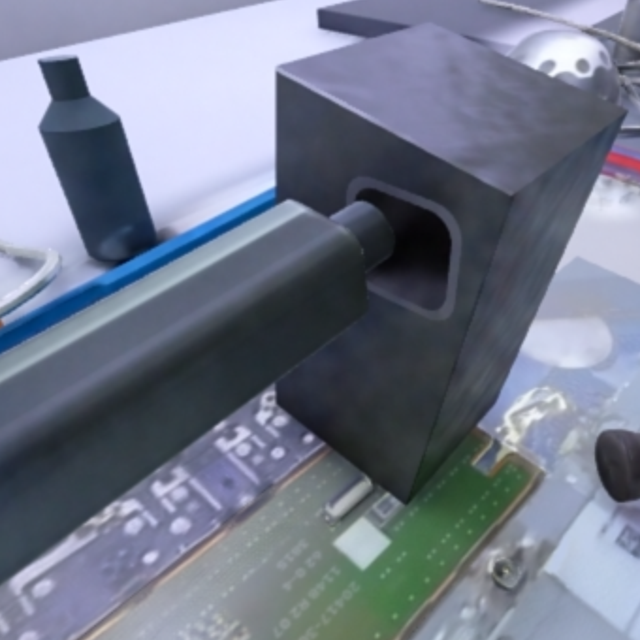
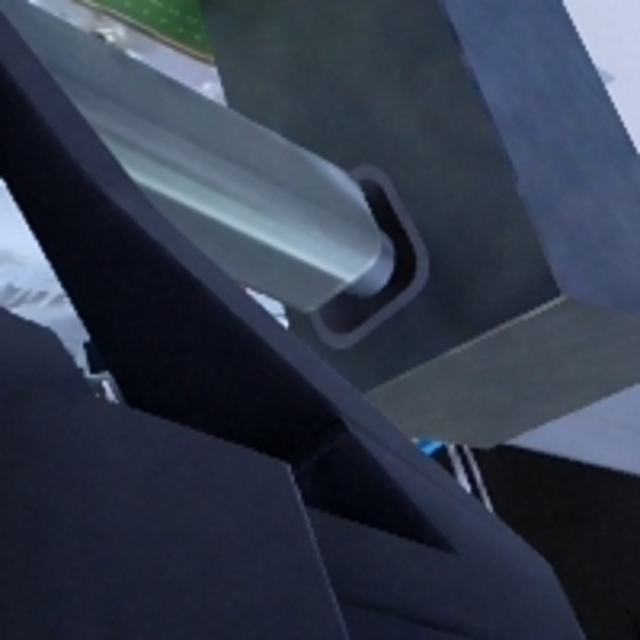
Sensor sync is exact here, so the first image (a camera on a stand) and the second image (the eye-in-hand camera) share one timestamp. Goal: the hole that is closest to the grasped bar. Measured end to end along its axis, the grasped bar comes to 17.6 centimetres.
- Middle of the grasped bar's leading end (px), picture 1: (372, 229)
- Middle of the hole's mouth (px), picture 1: (399, 251)
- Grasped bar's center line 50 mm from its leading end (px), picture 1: (53, 433)
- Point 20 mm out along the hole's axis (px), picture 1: (311, 311)
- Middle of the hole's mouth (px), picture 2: (352, 255)
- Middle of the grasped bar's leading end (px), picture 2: (367, 262)
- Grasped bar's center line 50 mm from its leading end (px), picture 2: (114, 138)
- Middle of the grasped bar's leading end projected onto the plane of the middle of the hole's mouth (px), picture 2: (379, 265)
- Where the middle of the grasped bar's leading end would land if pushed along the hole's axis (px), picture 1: (384, 222)
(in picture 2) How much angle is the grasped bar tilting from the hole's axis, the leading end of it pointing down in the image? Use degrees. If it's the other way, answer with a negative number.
8
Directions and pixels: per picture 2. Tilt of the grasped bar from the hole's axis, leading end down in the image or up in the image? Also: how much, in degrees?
Down, 8°
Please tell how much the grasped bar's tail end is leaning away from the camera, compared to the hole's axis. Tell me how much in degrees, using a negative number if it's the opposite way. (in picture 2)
0
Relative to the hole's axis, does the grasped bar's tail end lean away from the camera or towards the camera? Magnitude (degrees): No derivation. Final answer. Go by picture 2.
0°
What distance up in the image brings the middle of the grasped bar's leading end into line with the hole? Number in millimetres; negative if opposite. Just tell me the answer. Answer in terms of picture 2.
0.4
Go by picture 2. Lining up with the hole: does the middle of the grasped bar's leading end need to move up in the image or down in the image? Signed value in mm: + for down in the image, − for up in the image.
-0.4
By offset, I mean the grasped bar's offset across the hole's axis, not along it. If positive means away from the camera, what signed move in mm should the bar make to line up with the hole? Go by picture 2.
+5.0 mm
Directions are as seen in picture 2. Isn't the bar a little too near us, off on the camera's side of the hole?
Yes
